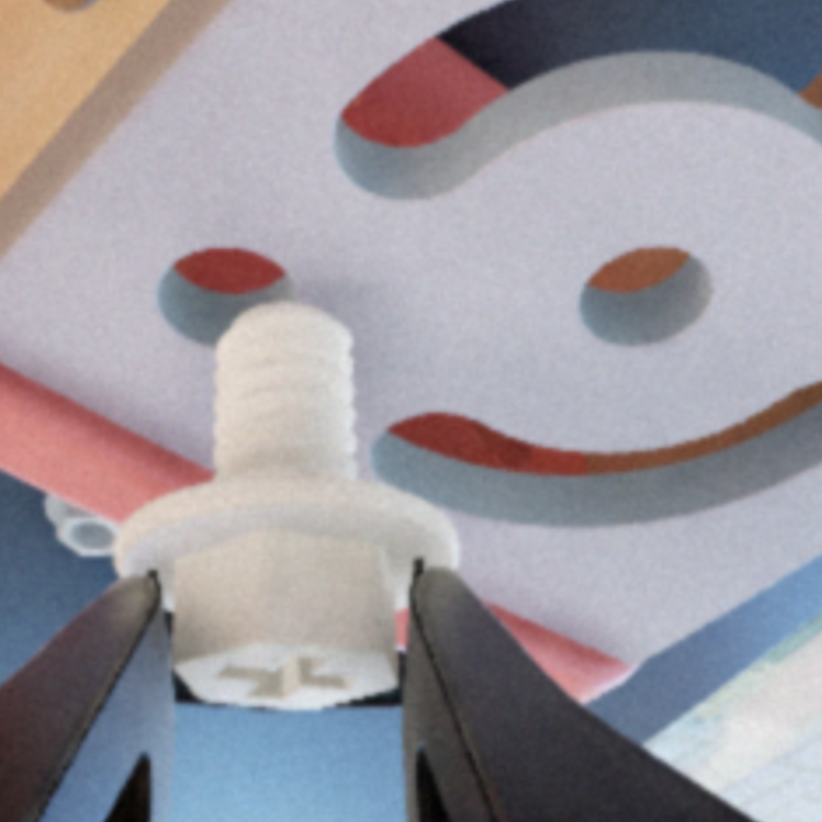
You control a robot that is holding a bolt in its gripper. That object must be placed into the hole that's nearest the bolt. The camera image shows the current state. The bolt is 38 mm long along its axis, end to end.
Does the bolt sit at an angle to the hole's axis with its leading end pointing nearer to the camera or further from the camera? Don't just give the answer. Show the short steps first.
If it were straight, the bolt would be seen about 46° from end-on
It's seen about 58° from end-on
Its back end leans 58 - 46 = 12° further from the camera, so its leading end points nearer to the camera
=> nearer

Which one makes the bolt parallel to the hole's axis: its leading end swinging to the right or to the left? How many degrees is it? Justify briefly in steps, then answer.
Leading end at x=287, y=330
30 mm back along its center line: x=291, y=596
If it were straight, that would be at x=286, y=564
The difference has a component of 6.8 px to the right
At about 10.83 px/mm, that's 6.8 / 10.83 = 0.6 mm
Its back end leans asin(0.6 / 30) = 1° that way, so its leading end points to the left
=> 1° right

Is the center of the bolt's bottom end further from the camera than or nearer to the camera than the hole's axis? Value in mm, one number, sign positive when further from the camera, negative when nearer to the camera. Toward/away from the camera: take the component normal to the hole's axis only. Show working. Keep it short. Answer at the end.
Leading end at x=287, y=330, hole at x=227, y=300
Gap along the axis ≈ 6.5 mm
Pushed straight in, it lands at x=287, y=288
Its miss has a component of 14.0 px nearer to the camera
Scale that way ≈ 6.55 px/mm
Offset = 14.0 / 6.55 = 2.1 mm
=> -2.1

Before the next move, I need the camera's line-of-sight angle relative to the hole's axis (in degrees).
44

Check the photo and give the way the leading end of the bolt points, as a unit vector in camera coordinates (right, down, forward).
[-0.01, -0.77, 0.64]
